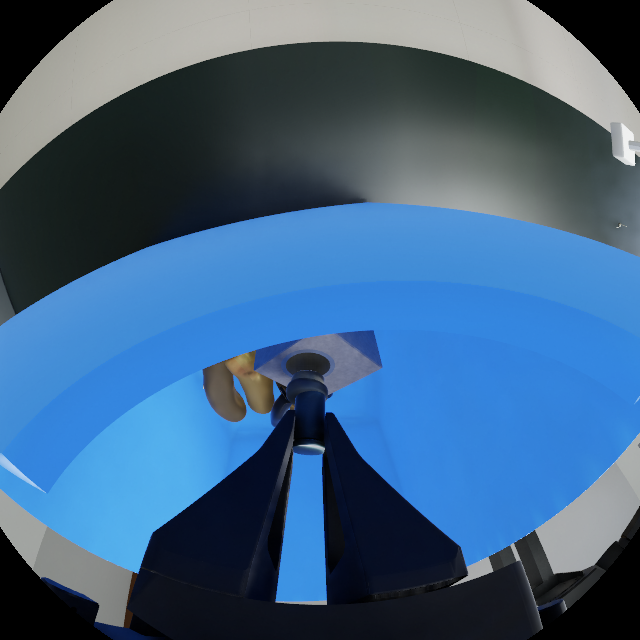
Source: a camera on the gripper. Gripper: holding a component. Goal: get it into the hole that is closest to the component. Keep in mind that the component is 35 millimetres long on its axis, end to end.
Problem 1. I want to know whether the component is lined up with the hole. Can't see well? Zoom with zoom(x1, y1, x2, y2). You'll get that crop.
zoom(230, 310, 380, 460)
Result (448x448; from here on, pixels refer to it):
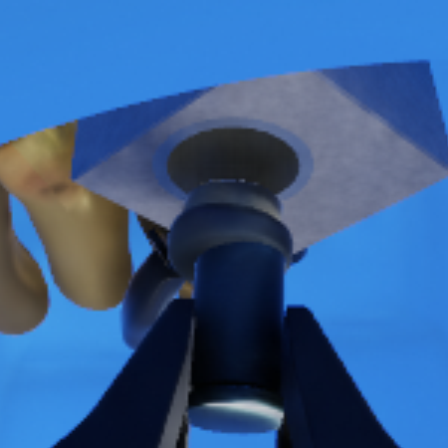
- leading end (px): (233, 200)
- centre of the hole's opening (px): (233, 168)
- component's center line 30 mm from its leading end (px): (221, 386)
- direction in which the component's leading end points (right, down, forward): [0.03, -0.71, 0.71]
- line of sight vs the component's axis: 57.6 degrees
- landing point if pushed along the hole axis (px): (232, 167)
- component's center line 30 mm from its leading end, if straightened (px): (239, 386)

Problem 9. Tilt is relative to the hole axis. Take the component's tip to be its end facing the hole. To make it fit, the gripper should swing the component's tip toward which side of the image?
Left

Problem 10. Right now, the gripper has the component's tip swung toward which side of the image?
Right

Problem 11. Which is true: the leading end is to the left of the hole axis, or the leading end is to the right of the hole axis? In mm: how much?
0 mm
